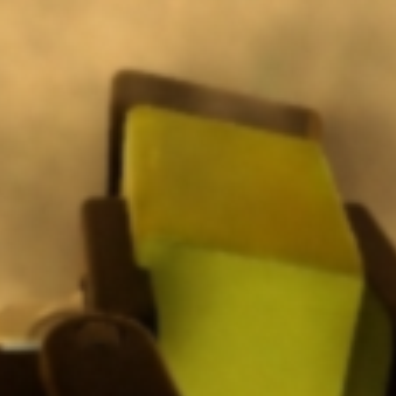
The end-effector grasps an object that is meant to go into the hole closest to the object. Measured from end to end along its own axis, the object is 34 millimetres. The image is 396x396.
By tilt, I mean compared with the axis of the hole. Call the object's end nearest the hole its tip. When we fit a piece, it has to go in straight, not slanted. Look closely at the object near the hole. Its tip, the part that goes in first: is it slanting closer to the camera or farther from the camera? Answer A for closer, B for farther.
A

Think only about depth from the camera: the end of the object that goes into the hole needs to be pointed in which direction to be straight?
Away from the camera
